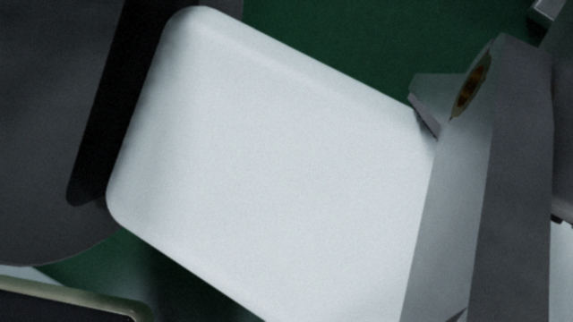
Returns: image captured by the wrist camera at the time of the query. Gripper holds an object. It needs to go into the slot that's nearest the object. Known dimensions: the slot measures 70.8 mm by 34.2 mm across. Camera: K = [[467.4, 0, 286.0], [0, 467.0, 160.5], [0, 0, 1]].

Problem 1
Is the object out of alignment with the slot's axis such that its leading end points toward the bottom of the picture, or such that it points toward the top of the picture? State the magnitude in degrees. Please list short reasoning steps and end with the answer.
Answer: Leading end at (156, 106)
50 mm back along its center line: (297, 188)
If it were straight, that would be at (299, 185)
The difference has a component of 3.5 px toward the bottom of the picture
At about 3.58 px/mm, that's 3.5 / 3.58 = 1.0 mm
Its back end leans asin(1.0 / 50) = 1° that way, so its leading end points toward the top of the picture
Answer: 1° up
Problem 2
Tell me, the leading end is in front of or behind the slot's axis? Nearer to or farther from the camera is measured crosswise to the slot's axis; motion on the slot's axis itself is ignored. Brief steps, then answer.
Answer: Leading end at (156, 106), slot at (137, 94)
Gap along the axis ≈ 2.7 mm
Pushed straight in, it lands at (149, 102)
Its miss has a component of 14.7 px away from the viewer
Scale that way ≈ 1.82 px/mm
Offset = 14.7 / 1.82 = 8.1 mm
Answer: behind
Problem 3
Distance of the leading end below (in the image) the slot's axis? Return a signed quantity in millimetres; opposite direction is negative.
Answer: 0.5
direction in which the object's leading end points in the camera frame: [-0.85, -0.48, 0.22]
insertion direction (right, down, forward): [-0.86, -0.47, 0.21]
